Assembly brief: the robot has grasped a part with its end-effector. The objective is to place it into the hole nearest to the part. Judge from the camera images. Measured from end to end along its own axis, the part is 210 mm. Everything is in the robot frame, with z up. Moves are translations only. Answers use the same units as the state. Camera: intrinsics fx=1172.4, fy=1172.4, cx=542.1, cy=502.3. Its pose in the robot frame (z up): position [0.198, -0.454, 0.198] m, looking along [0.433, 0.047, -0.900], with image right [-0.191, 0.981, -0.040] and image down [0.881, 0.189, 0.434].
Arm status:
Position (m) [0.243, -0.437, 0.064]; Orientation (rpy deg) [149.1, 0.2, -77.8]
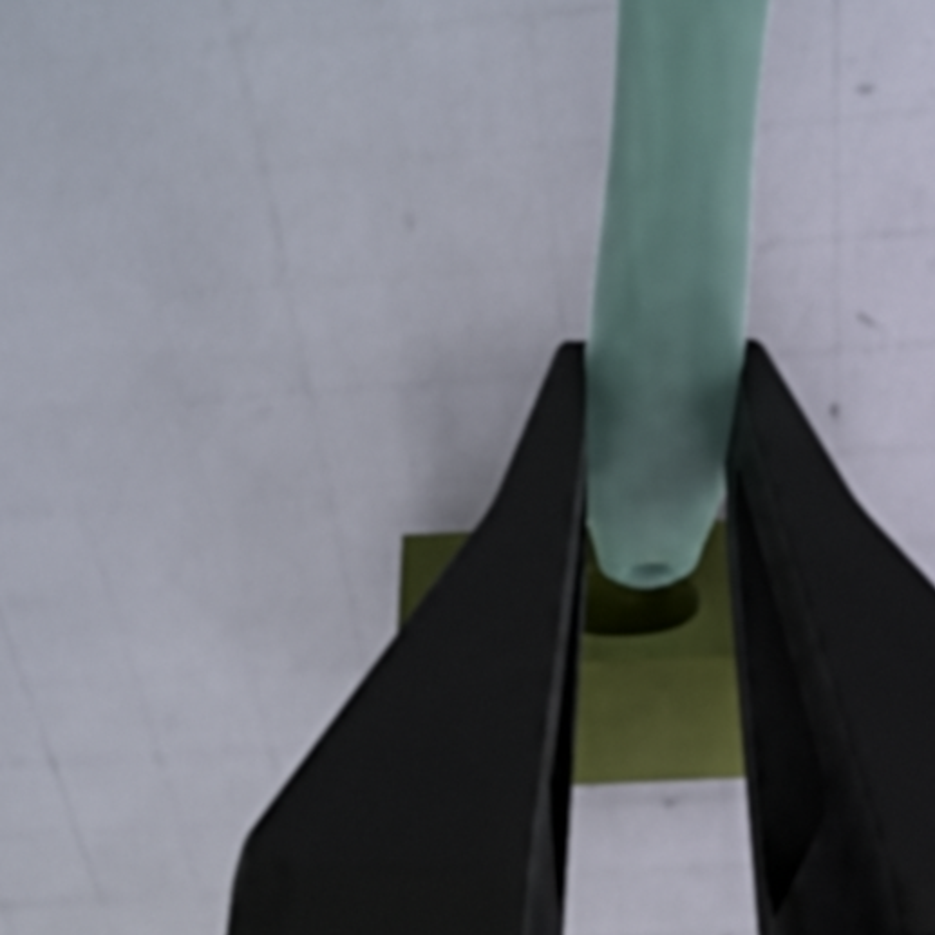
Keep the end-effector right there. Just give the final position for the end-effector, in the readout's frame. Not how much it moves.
[0.243, -0.437, 0.064]

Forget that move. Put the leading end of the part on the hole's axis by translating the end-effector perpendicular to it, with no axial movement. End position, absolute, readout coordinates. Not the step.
[0.244, -0.440, 0.066]
